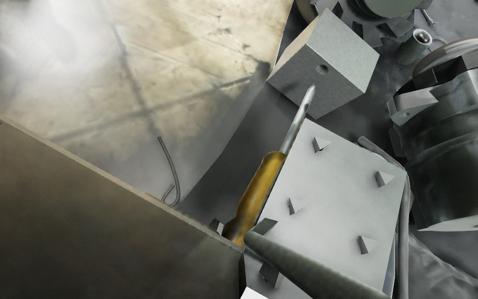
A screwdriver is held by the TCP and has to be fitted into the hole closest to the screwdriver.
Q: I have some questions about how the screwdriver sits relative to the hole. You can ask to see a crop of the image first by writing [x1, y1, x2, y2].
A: [260, 10, 360, 110]
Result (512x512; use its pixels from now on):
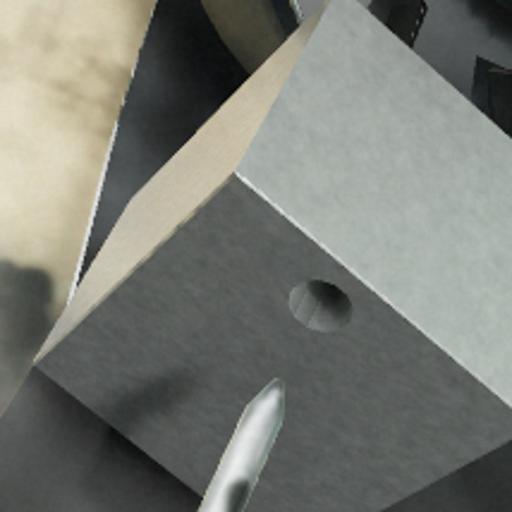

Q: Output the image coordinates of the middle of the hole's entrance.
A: [320, 306]

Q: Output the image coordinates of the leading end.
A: [278, 383]

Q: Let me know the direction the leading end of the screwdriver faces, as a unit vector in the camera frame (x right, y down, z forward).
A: [0.41, -0.72, 0.56]

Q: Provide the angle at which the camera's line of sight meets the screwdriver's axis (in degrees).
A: 39 deg

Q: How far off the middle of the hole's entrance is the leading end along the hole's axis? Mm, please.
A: 21.3 mm

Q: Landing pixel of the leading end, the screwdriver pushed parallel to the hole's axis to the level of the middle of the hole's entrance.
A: [322, 296]

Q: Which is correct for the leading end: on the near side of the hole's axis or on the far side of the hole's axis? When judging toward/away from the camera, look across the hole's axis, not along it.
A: near side

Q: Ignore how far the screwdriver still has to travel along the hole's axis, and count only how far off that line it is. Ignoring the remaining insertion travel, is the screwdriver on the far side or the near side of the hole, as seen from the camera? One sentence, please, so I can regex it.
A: It is on the near side.

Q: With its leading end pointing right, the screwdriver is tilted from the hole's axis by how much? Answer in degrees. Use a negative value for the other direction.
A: -1

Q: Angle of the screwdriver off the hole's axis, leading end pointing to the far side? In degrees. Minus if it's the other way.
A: 9

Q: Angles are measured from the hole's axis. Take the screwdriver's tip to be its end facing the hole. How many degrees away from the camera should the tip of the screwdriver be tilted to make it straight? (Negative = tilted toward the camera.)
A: -9°

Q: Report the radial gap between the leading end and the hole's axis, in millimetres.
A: 2.3 mm
